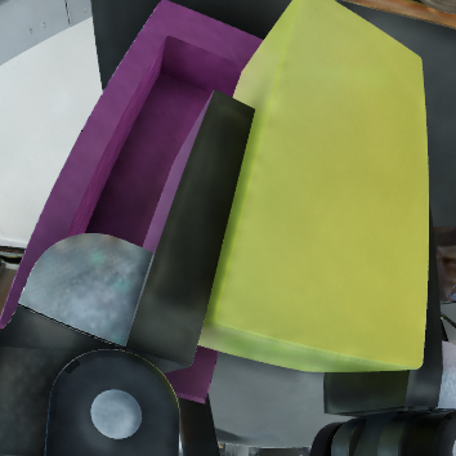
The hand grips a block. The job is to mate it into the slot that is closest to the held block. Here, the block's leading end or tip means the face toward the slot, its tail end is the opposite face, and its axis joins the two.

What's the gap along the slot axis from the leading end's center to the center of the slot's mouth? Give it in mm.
8 mm
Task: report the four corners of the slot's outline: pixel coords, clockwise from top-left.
(167, 34), (271, 78), (198, 310), (57, 257)
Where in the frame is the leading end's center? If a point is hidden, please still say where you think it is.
(269, 207)
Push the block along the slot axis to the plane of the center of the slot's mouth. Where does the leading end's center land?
(257, 217)
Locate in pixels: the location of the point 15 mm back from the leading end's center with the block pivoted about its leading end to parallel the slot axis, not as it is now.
(298, 181)
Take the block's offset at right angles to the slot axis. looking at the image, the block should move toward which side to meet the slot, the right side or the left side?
the left side
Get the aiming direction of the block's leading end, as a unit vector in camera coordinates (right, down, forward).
[-0.48, 0.42, 0.77]
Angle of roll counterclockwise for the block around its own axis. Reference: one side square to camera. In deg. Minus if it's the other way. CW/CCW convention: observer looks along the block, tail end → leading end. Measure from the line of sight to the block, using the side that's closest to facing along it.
36
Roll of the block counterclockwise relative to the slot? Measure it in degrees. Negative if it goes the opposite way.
1
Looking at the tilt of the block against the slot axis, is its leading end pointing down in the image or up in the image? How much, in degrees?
4 degrees down
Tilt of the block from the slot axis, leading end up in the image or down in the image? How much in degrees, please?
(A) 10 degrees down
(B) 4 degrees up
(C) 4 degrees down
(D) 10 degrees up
C
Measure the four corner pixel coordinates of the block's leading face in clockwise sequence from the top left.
(241, 71), (343, 124), (307, 372), (156, 332)
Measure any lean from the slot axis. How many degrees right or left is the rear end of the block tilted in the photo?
7° right.
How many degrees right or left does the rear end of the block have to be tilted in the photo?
7° left.
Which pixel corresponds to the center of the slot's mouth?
(176, 154)
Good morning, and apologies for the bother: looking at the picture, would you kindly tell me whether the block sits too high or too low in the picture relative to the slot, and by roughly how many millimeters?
Too low, by 12 mm
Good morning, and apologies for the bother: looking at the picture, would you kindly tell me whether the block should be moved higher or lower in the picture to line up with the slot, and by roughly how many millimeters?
Higher, by 12 mm
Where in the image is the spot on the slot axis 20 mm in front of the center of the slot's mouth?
(190, 108)
